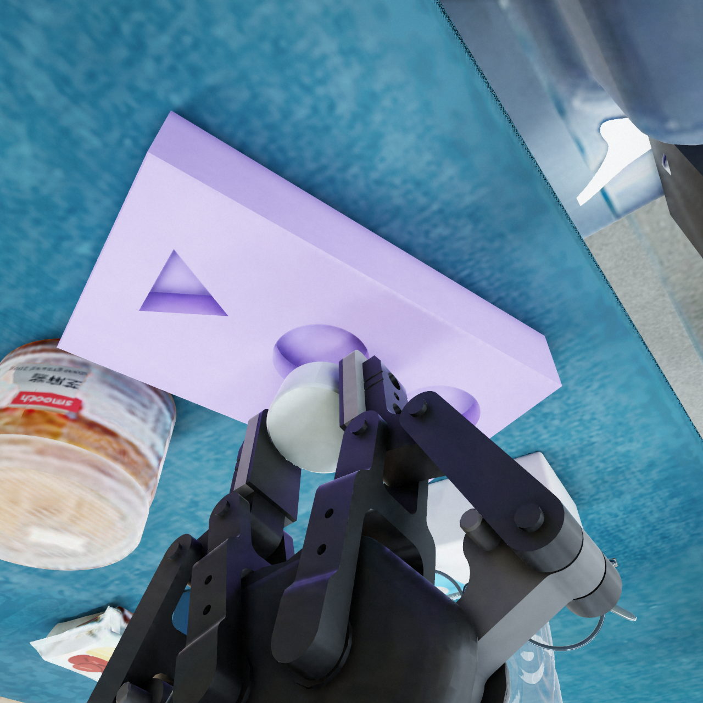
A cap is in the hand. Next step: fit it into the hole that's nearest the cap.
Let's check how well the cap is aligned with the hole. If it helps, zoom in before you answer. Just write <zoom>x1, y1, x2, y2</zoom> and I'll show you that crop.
<zoom>230, 290, 420, 480</zoom>
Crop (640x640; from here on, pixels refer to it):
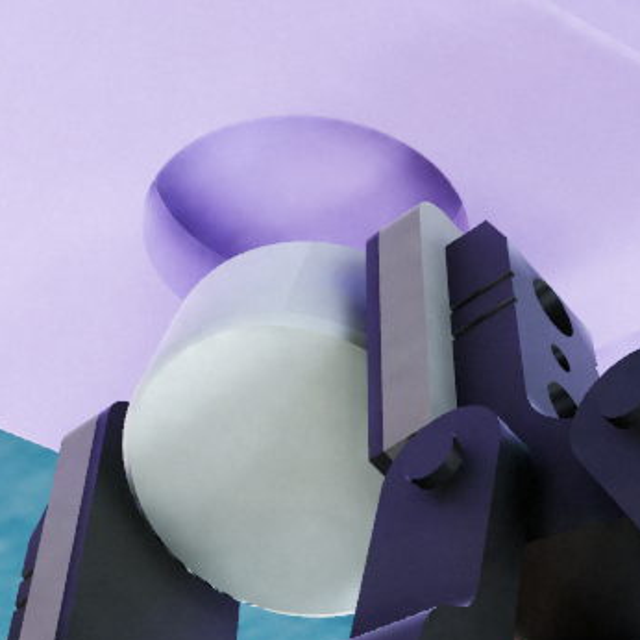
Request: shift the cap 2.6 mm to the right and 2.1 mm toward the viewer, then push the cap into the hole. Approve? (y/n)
No. That move goes the wrong way. Tilt the cap's back end 8.8° to the right and 21.3° away from the viewer, pivoting on its leading end. Shift the cap 2.6 mm to the left and 2.1 mm toward the viewer. Then slide it straight in.
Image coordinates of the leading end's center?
(322, 388)
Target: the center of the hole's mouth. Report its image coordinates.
(306, 237)
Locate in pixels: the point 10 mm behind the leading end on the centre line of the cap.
(305, 433)
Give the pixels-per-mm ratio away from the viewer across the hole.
6.3
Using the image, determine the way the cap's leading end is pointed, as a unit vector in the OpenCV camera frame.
[0.13, -0.37, 0.92]
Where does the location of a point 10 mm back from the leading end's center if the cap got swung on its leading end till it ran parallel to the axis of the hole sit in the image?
(319, 463)
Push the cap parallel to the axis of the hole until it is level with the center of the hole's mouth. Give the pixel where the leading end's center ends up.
(328, 251)
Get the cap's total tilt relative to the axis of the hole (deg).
23.0
